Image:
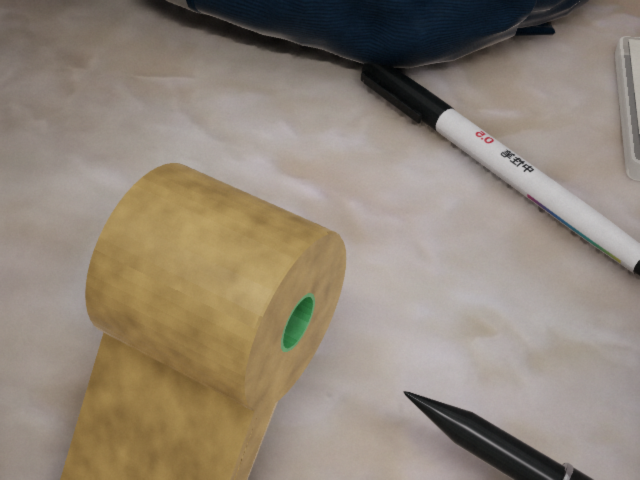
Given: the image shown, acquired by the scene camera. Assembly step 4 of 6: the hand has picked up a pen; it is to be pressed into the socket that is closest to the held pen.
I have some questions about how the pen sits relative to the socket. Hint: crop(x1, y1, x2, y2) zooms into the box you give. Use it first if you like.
crop(190, 130, 540, 480)
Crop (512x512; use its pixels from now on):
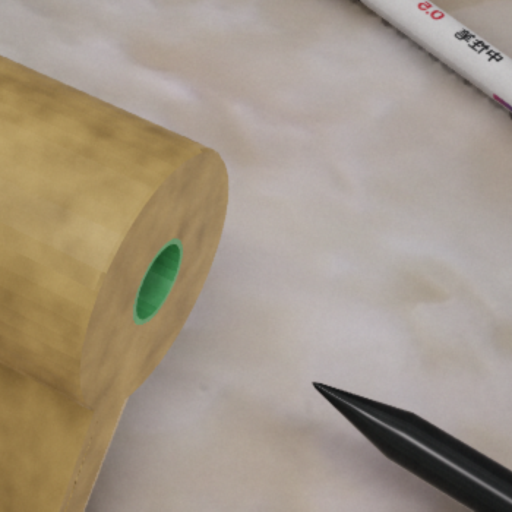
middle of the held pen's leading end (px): (312, 382)
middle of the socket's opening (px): (158, 281)
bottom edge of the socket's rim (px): (140, 319)
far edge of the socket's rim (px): (170, 287)
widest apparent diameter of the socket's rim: 83 px
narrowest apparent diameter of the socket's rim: 27 px
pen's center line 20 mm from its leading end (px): (421, 448)
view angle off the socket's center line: 70.8°
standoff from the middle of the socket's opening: 28.1 mm
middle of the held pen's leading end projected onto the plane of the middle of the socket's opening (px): (161, 308)
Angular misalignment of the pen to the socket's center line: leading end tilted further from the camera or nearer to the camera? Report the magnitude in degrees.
14.8° nearer
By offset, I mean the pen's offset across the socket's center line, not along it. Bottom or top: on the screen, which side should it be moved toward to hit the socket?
top
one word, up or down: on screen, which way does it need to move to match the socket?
up
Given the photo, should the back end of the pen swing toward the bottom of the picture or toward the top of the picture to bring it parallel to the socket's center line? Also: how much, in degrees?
5.2° up
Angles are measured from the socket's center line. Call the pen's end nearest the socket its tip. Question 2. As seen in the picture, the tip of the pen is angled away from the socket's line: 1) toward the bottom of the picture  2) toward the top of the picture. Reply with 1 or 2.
2
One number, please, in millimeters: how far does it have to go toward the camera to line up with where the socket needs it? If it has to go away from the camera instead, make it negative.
+7.3 mm
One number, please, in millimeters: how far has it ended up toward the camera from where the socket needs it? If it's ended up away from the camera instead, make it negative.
-7.3 mm
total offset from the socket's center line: 8.2 mm
